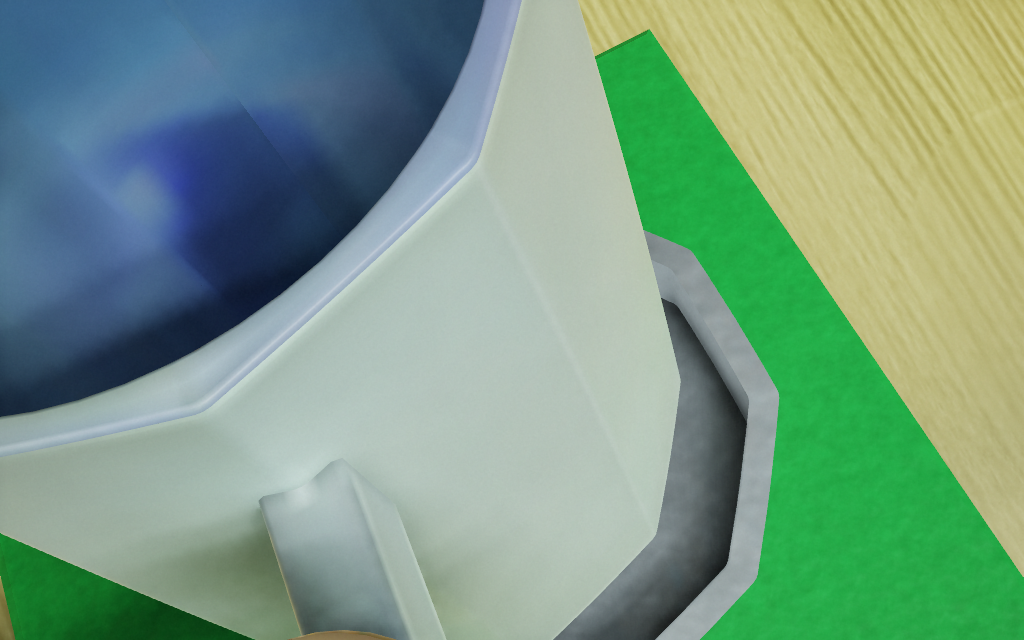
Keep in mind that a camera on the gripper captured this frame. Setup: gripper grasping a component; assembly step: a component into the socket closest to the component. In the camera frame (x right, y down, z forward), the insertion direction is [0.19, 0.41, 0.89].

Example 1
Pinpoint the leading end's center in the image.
(434, 429)

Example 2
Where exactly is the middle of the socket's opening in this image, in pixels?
(485, 444)

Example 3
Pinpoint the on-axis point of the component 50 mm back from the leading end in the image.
(315, 291)

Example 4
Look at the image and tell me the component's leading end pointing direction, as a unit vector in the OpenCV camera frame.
[0.24, 0.43, 0.87]

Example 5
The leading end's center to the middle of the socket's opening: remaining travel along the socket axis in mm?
6 mm

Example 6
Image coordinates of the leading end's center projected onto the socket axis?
(477, 433)

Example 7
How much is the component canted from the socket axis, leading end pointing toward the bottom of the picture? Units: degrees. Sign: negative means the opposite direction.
2

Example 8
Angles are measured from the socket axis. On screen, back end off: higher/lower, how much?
Higher, 2°

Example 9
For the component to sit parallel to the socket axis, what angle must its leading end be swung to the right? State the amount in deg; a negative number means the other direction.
-3

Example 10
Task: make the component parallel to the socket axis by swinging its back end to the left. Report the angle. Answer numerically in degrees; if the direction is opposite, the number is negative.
-3

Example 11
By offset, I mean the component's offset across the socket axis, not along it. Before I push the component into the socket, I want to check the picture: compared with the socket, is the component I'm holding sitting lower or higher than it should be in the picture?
higher

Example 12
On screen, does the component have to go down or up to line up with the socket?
Down
